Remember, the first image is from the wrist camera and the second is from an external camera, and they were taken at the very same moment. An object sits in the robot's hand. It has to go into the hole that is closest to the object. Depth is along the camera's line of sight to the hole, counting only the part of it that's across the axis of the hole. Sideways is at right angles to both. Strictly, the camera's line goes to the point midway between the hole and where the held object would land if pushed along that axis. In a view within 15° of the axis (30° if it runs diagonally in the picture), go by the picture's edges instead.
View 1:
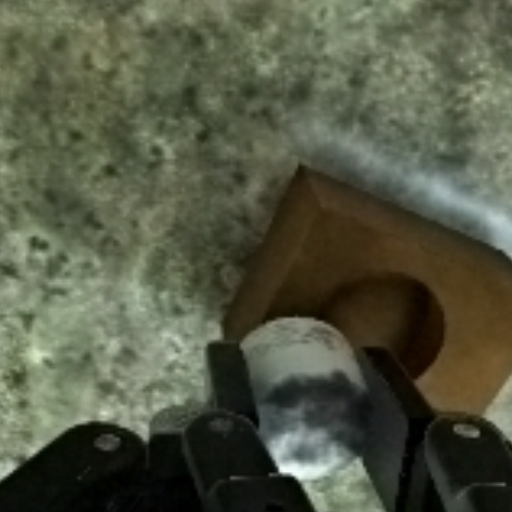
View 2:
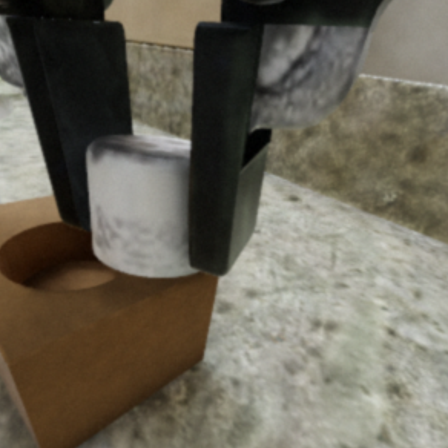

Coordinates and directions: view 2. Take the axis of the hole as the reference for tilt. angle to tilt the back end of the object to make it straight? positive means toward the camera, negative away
+5°
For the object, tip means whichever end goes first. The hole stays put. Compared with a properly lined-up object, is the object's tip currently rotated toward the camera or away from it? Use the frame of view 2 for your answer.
The tip is rotated 5° toward the camera.
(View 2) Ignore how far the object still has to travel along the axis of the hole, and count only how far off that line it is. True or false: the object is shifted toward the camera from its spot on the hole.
True
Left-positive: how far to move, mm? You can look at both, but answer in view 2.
19.4 mm
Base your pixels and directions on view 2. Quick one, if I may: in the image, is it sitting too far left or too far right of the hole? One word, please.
right
